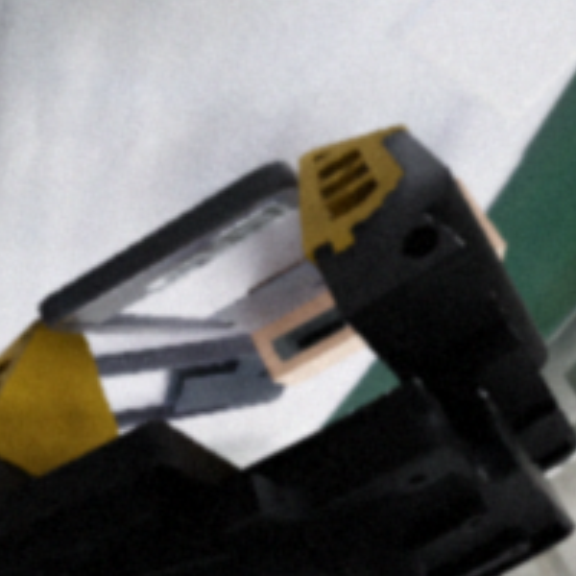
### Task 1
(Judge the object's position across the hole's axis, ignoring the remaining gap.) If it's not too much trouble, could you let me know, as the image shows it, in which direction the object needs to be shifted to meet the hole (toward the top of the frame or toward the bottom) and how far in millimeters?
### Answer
Toward the bottom of the frame, 6 mm
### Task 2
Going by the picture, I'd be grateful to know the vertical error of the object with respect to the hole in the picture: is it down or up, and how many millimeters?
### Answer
Up, 6 mm
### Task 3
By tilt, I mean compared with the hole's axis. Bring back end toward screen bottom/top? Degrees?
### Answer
Toward screen top, 8°
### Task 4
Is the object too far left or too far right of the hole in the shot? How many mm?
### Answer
Left, 21 mm
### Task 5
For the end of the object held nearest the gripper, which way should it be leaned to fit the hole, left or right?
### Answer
right
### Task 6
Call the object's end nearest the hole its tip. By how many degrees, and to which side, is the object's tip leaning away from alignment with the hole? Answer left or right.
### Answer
3 degrees, right
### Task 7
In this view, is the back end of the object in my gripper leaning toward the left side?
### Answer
Yes
